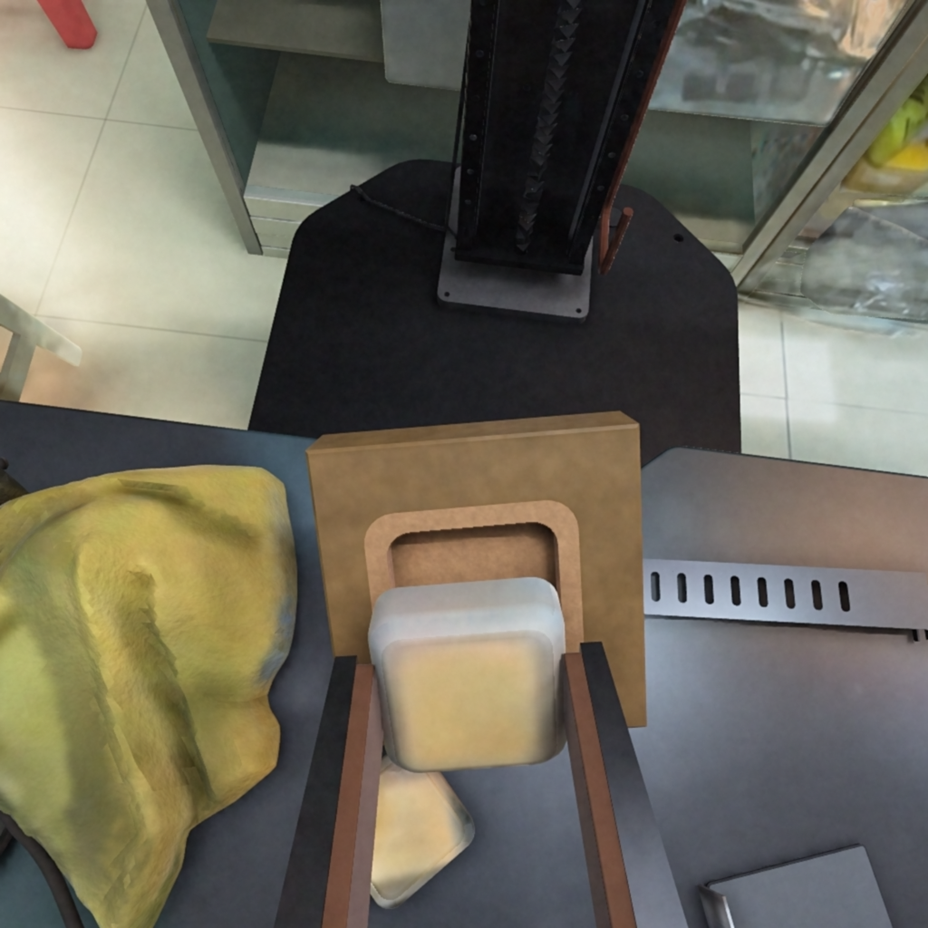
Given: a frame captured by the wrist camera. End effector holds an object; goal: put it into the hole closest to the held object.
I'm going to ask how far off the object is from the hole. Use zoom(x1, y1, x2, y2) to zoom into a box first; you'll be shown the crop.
zoom(230, 430, 650, 850)
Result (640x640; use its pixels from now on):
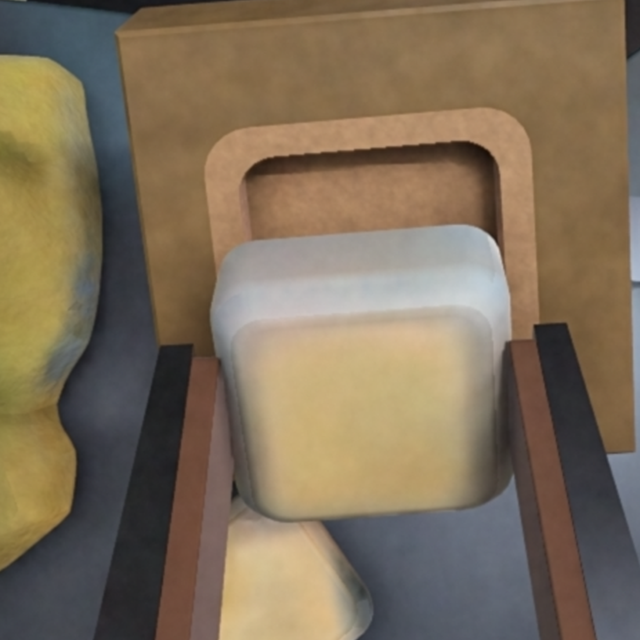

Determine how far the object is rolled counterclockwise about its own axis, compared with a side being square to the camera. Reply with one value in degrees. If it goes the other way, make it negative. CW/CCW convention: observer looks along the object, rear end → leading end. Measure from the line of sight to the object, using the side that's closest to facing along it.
3.4

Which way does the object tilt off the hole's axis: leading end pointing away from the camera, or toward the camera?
toward

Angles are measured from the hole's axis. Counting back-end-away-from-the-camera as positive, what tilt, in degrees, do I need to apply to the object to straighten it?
-8.4 degrees

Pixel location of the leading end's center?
(366, 345)

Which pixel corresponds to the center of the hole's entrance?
(376, 271)

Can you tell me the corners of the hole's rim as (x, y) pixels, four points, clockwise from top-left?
(234, 158), (498, 137), (511, 378), (261, 396)

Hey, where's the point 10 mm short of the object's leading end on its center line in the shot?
(367, 400)

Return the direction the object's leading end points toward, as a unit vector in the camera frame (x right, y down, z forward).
[0.00, -0.36, 0.93]

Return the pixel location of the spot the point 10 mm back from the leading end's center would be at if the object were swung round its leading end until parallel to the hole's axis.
(367, 389)

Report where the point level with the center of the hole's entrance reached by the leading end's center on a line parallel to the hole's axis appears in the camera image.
(365, 271)
